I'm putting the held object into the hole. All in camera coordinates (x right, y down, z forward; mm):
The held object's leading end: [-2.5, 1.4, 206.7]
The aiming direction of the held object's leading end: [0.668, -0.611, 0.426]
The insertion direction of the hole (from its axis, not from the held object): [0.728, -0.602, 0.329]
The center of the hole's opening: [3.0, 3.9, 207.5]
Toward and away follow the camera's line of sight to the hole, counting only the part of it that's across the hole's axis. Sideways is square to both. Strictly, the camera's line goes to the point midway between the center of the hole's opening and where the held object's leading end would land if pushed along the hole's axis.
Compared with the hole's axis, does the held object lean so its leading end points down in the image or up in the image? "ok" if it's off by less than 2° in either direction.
Up

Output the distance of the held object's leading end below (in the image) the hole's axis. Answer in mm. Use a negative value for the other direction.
-5.4

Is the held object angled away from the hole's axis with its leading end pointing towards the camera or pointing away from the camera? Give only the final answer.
Away
